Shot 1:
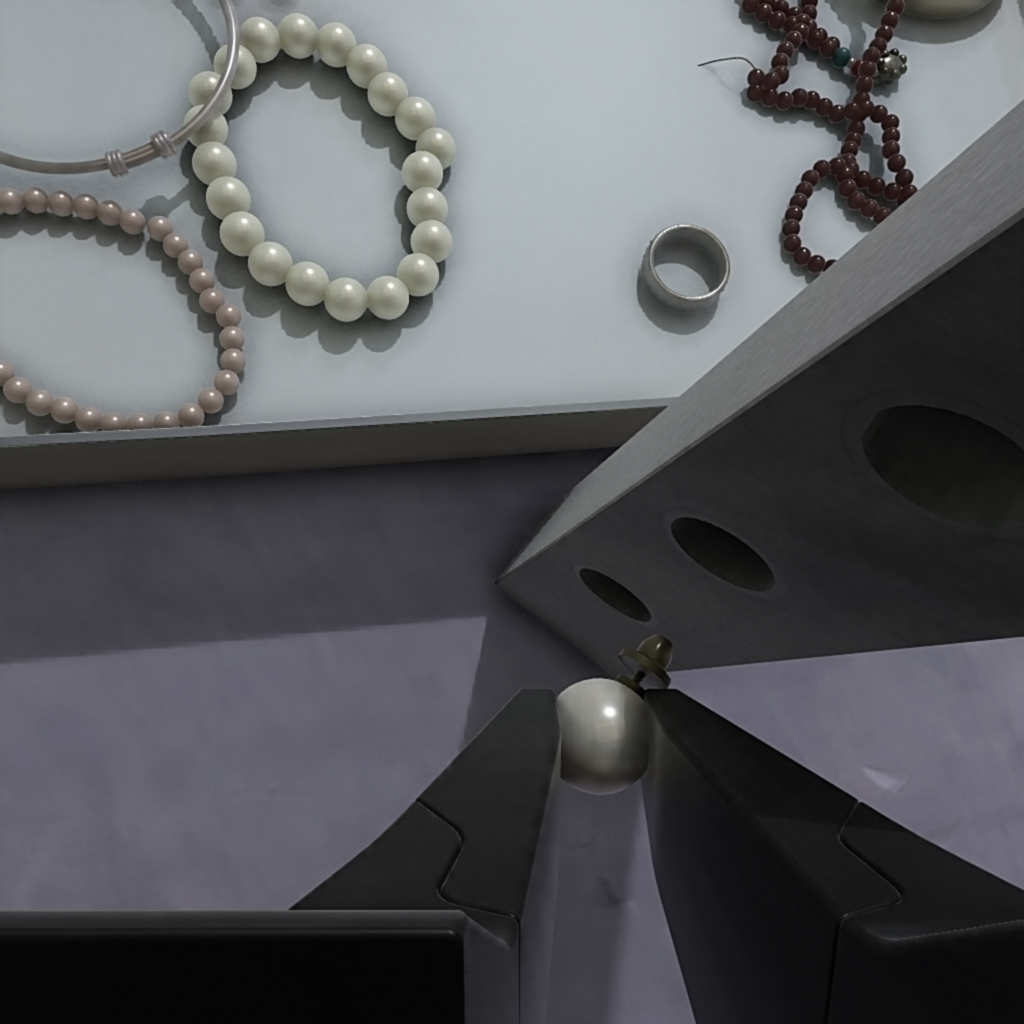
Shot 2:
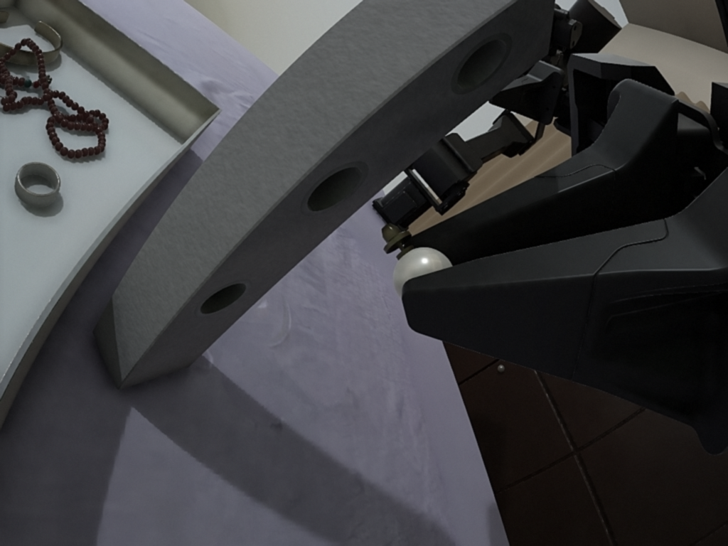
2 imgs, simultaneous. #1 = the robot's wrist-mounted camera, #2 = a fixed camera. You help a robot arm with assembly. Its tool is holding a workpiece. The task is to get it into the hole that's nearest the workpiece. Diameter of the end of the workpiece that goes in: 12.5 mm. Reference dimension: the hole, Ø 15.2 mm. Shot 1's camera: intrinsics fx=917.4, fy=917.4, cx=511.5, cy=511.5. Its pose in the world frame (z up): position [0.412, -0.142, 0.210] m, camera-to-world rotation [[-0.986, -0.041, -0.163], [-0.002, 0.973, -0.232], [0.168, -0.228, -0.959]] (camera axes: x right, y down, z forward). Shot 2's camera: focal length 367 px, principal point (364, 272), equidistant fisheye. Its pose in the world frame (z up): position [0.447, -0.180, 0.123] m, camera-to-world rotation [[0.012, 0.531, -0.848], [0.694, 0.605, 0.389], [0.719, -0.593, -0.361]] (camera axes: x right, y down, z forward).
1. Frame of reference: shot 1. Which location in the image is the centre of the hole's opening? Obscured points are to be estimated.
(721, 555)
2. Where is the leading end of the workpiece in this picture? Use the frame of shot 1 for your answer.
(665, 638)
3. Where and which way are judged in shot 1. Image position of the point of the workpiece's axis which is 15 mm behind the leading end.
(594, 742)
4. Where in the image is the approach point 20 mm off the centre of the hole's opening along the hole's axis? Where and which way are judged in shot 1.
(637, 681)
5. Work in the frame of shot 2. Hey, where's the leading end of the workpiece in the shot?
(385, 225)
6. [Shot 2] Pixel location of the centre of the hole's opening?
(335, 189)
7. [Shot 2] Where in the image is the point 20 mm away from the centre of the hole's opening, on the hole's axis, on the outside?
(385, 258)
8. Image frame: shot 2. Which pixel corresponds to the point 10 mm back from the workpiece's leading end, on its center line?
(412, 263)
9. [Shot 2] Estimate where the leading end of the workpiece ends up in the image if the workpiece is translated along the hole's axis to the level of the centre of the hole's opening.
(347, 175)
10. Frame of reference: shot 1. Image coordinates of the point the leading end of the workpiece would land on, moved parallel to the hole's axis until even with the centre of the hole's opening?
(729, 543)
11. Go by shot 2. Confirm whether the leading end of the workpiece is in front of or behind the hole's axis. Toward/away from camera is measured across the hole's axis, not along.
in front
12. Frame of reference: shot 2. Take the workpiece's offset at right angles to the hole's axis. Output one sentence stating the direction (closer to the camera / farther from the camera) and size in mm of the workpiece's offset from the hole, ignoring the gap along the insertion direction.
The workpiece is 2.3 mm closer to the camera.
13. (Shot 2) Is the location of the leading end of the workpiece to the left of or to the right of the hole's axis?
right
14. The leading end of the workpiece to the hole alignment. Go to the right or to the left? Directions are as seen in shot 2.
left
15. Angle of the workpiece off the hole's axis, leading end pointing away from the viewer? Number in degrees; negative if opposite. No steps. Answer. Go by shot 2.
0
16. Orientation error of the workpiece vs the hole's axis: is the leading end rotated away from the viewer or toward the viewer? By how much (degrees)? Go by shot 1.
0°
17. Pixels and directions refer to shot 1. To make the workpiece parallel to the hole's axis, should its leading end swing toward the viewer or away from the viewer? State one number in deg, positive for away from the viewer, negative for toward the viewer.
0
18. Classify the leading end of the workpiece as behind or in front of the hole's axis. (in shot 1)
in front
